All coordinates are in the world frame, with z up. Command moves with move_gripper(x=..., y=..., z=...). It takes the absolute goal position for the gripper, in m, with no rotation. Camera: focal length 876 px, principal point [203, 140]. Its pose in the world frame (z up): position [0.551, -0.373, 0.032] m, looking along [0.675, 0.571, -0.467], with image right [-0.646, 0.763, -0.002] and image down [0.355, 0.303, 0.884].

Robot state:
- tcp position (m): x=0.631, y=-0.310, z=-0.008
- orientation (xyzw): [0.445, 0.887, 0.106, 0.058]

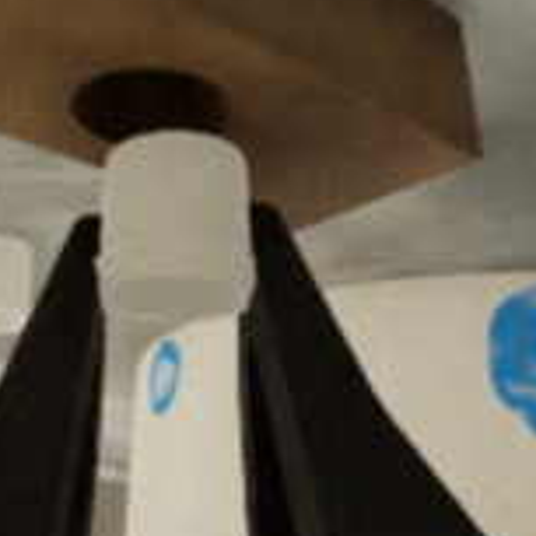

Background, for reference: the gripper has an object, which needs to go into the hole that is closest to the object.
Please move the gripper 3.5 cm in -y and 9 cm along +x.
move_gripper(x=0.721, y=-0.345, z=-0.008)
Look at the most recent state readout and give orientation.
[0.445, 0.887, 0.106, 0.058]
